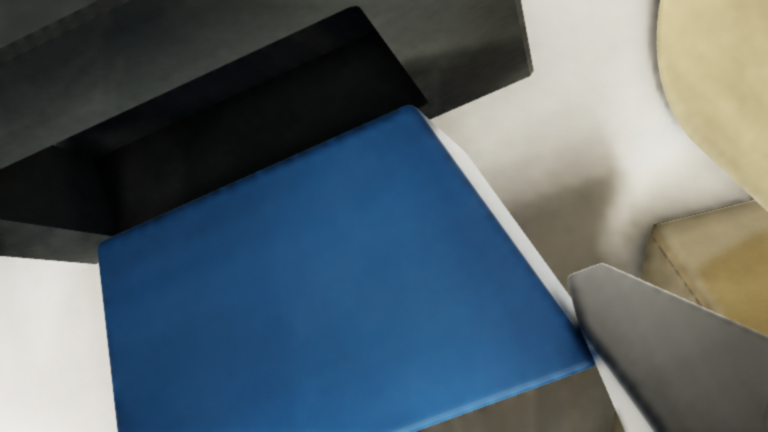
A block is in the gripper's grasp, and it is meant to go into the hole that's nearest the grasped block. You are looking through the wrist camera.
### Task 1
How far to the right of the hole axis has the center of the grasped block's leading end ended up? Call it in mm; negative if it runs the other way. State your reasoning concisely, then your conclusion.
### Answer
Leading end at (301,190), hole at (212,147)
Gap along the axis ≈ 4.3 mm
Pushed straight in, it lands at (289,157)
Its miss has a component of 68.9 px to the right
Scale that way ≈ 9.15 px/mm
Offset = 68.9 / 9.15 = 7.5 mm
Answer: +7.5
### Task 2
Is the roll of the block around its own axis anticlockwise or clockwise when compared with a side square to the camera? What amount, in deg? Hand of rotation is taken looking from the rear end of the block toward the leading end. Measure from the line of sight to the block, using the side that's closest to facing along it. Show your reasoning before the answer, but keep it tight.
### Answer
Across its leading end, its midline runs from (168,248) to (444,127)
Square to the camera, that would run from (152,244) to (446,136)
So it's rolled about 16° anticlockwise
Answer: anticlockwise, 16°
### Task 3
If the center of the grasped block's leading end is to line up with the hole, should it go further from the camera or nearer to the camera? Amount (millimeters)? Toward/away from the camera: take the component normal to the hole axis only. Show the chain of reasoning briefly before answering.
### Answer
Leading end at (301,190), hole at (212,147)
Gap along the axis ≈ 4.3 mm
Pushed straight in, it lands at (289,157)
Its miss has a component of 33.9 px further from the camera
Scale that way ≈ 2.67 px/mm
Offset = 33.9 / 2.67 = 12.7 mm
Answer: nearer, 12.7 mm
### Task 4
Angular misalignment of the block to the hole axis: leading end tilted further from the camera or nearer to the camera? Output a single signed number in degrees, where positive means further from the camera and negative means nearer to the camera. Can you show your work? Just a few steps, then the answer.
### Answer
Leading end at (301,190)
20 mm back along its center line: (361,351)
If it were straight, that would be at (360,352)
The difference has a component of 0.3 px further from the camera
At about 0.49 px/mm, that's 0.3 / 0.49 = 0.6 mm
Its rear end leans asin(0.6 / 20) = 2° that way, so its leading end points nearer to the camera
Answer: -2
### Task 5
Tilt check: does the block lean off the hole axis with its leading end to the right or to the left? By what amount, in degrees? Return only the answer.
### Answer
0°
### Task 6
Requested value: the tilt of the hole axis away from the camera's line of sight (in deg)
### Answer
72°
